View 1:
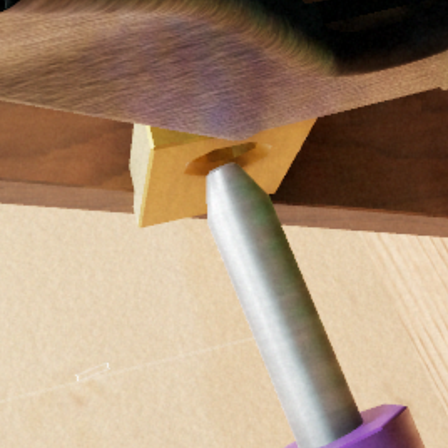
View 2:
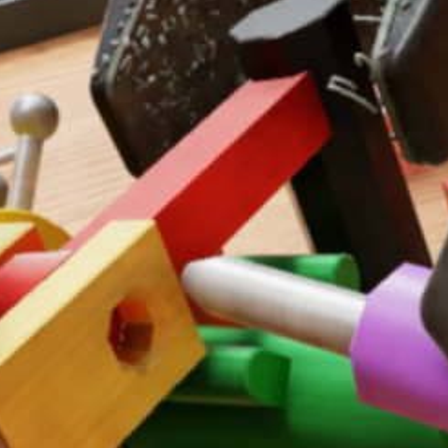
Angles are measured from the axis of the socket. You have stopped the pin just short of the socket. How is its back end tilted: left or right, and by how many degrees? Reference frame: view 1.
Right, 8°

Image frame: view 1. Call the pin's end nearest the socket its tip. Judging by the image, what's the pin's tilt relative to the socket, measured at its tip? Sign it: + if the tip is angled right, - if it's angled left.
-8°

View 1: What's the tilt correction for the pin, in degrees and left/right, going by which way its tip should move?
8° right

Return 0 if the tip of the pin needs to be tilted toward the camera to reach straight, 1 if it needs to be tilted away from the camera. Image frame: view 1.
1

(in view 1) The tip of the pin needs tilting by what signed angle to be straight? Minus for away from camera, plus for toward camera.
-10°

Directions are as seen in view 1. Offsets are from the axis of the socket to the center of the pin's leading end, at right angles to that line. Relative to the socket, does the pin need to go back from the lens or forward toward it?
Back from the lens, 7.0 mm.

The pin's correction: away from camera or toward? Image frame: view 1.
Away from the camera.

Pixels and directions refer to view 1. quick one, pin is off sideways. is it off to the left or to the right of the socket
to the left

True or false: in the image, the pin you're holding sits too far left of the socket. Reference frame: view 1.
True
